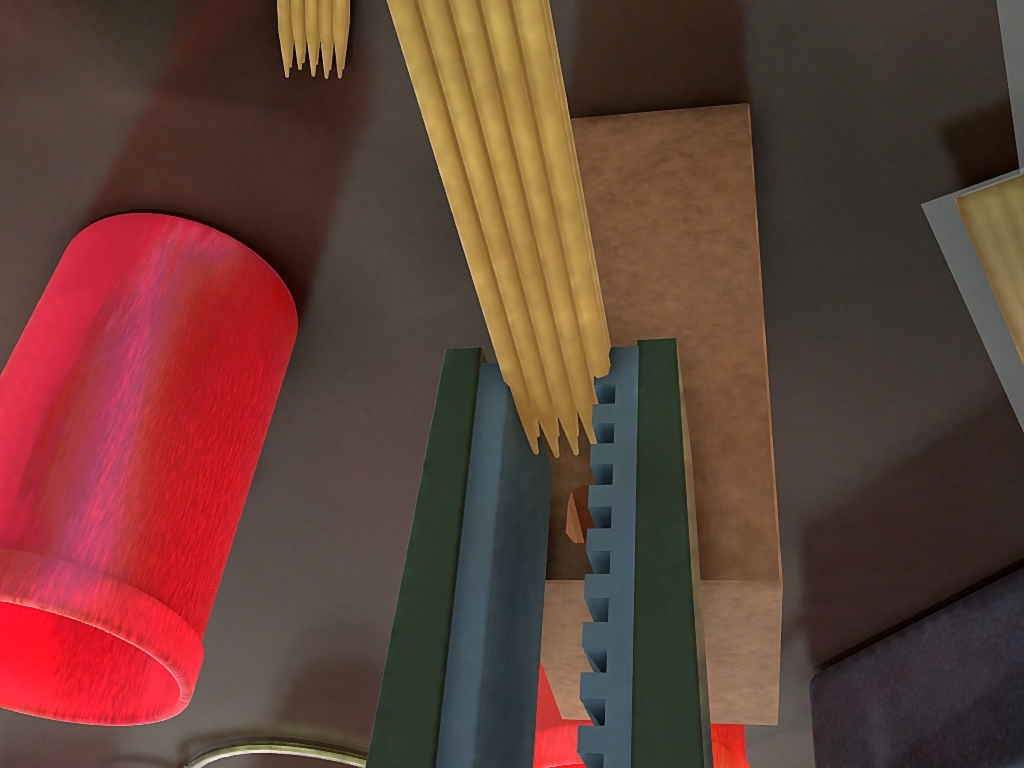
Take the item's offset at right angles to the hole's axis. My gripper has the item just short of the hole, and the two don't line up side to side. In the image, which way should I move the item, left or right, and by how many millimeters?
Right, 3.8 mm
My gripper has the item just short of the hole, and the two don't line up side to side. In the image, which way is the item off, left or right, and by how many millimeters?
Left, 3.8 mm
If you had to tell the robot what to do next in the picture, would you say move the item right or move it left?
I'd say move it right.
